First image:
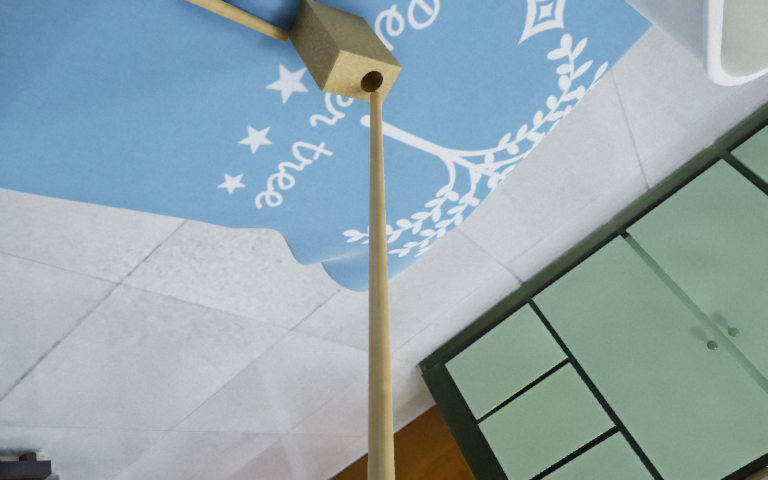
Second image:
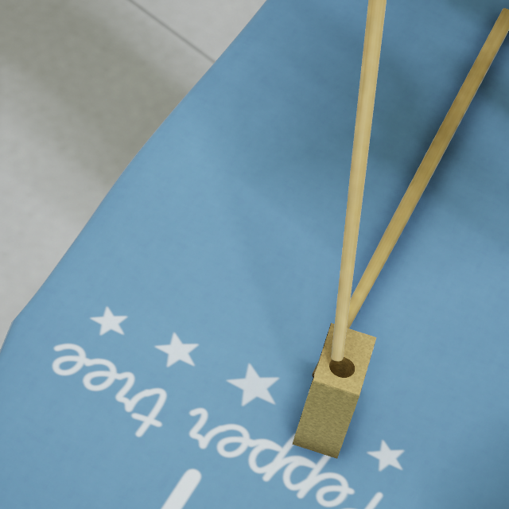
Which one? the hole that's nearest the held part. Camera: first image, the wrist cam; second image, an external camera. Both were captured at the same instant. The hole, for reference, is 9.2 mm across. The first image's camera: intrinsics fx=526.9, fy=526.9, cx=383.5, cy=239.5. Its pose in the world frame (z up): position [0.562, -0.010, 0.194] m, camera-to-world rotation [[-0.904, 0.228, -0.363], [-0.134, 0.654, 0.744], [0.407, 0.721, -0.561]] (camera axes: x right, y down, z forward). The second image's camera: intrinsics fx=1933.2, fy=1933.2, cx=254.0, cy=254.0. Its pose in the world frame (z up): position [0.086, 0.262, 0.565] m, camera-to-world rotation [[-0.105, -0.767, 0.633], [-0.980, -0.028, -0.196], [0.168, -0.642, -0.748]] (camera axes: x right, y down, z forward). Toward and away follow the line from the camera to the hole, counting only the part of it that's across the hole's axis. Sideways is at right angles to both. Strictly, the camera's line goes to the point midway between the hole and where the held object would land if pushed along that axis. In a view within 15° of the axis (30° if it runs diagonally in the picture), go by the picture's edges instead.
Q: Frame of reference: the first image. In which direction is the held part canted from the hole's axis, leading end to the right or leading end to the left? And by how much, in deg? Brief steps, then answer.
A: Leading end at (375, 95)
50 mm back along its center line: (377, 190)
If it were straight, that would be at (437, 183)
The difference has a component of 52.7 px to the left
At about 3.15 px/mm, that's 52.7 / 3.15 = 16.7 mm
Its back end leans asin(16.7 / 50) = 20° that way, so its leading end points to the right
=> 20° right

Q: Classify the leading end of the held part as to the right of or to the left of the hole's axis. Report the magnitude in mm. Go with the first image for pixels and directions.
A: 1.7 mm left

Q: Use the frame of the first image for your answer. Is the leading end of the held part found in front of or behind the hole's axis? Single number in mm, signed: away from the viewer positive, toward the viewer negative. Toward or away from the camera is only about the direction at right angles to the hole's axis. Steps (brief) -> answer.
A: The first image: leading end at (375, 95), hole at (371, 81)
The second image: leading end at (336, 359), hole at (342, 367)
Let g be the gap along the axis, d the offset away from the first image's camera, and s the offset to the right in the first image
s ≈ -1.7 mm
In the first image it looks 4.6 mm out along the axis: 0.66 g + 0.75 d = 4.6
In the second image it looks 2.1 mm out along the axis: 0.63 g - 0.66 d - 0.4 s = 2.1
Solving: g = 4.5 mm, d = 2.2 mm
=> 2.2

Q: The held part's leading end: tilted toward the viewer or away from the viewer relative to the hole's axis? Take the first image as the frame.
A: away
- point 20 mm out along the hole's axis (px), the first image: (394, 113)
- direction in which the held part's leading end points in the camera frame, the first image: [-0.02, -0.78, 0.63]
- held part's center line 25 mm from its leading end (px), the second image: (344, 295)
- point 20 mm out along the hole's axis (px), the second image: (353, 332)
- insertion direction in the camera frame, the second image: [-0.17, 0.64, 0.75]
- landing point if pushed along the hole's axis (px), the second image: (334, 366)
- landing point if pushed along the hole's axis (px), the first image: (370, 88)
